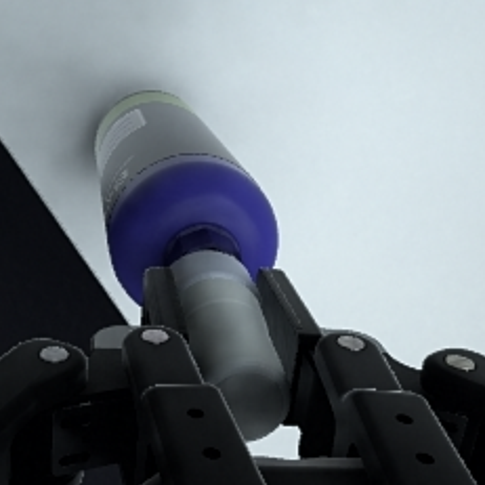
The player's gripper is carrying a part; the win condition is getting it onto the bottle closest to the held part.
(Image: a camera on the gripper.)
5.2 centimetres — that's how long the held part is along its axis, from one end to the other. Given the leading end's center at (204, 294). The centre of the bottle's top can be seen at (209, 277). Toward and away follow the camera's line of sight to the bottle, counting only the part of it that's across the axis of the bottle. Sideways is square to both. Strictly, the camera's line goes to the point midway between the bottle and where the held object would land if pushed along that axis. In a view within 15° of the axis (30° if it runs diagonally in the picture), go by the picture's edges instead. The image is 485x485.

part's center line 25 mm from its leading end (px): (221, 340)
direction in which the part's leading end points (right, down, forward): [-0.05, -0.37, 0.93]
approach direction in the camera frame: [-0.07, -0.38, 0.92]
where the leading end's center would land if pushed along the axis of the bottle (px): (204, 293)
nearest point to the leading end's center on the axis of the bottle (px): (209, 278)
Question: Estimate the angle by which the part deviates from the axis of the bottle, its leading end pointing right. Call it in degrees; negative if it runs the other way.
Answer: 1.1
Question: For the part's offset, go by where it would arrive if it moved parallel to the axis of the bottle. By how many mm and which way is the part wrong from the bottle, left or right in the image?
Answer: 2.8 mm left
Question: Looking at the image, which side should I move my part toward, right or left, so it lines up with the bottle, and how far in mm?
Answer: Right, 2.8 mm
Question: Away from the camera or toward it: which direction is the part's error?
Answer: Away from the camera.
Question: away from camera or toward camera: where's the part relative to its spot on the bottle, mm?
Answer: away from camera, 3.7 mm
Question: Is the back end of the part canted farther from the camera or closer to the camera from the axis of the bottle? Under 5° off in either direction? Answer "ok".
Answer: ok
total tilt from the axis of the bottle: 1.8°
